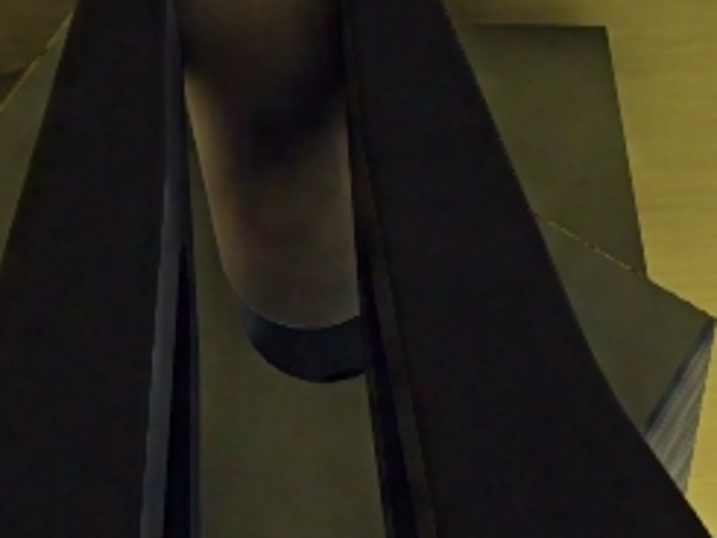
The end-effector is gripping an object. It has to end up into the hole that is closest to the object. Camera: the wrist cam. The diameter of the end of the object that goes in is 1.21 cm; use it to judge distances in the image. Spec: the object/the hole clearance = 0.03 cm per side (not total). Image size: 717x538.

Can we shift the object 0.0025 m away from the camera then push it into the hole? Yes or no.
Yes. It's already straight, so go ahead.
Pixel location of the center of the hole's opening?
(326,297)
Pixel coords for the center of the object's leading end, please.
(312,252)
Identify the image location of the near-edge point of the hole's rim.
(345,380)
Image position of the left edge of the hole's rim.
(240,317)
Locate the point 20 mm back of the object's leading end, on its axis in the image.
(292,131)
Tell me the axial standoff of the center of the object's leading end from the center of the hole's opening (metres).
0.0160 m
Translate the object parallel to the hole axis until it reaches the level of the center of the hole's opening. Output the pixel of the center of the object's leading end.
(330,329)
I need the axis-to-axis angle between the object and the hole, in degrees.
1 deg
